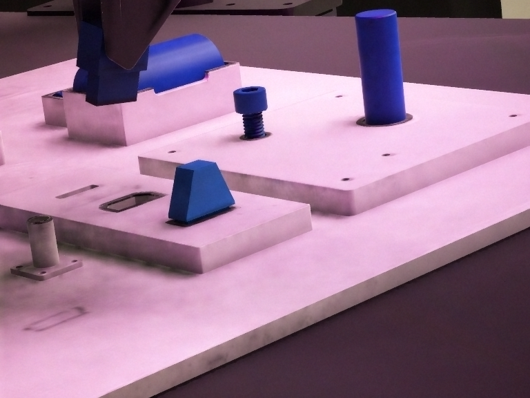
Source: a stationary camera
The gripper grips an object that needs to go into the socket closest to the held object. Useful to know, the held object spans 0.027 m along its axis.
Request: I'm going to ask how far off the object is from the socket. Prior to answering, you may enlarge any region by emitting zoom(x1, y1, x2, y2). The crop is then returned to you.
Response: zoom(10, 10, 260, 260)
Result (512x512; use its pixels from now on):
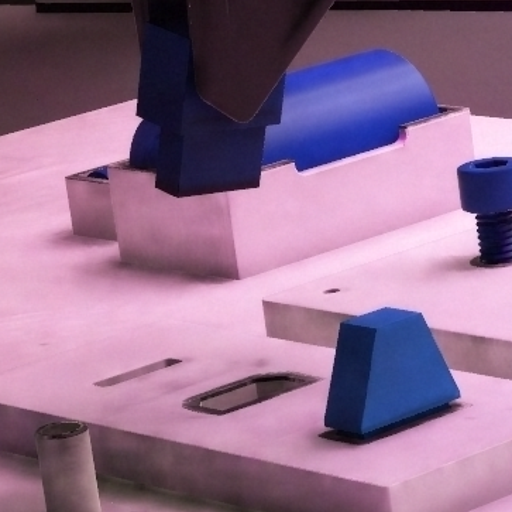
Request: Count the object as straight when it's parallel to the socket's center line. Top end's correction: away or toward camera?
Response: away
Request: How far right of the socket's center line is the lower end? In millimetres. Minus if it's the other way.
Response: -2.5
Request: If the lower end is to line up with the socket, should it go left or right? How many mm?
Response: 2.5 mm right
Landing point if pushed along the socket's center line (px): [231, 392]
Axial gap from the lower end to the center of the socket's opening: 35.4 mm
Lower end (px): [201, 184]
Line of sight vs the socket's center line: 75 degrees
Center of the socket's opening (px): [246, 391]
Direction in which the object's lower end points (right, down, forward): [-0.13, 0.94, 0.32]
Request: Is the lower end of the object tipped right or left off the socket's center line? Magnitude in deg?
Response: 13 degrees left
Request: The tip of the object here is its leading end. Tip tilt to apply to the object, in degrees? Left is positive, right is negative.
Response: -13°
